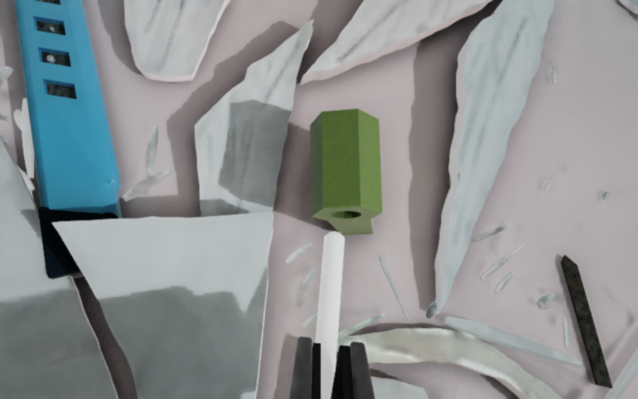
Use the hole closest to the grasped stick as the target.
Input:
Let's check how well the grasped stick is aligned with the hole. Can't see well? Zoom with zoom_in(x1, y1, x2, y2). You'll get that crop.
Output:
zoom_in(270, 180, 420, 330)
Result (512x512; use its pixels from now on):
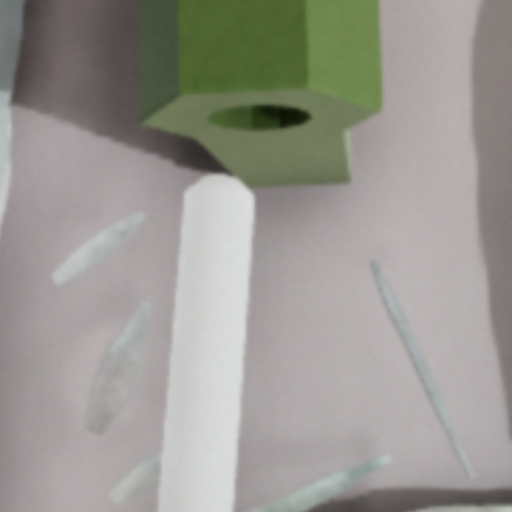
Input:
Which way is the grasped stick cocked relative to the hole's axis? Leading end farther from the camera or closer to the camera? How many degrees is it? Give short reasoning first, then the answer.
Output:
If it were straight, the grasped stick would be seen about 78° from end-on
It's seen about 70° from end-on
Its tail end leans 78 - 70 = 8° closer to the camera, so its leading end points farther from the camera
Answer: 8° farther
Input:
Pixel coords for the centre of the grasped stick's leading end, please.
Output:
(221, 181)
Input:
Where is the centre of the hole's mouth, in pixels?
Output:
(259, 118)
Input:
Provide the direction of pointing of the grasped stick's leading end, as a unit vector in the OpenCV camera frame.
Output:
[0.08, -0.91, 0.40]
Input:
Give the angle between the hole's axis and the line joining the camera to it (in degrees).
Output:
76
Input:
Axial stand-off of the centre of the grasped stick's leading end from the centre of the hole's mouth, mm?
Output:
7.1 mm
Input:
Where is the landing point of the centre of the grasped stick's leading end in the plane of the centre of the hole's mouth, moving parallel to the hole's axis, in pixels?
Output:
(220, 111)
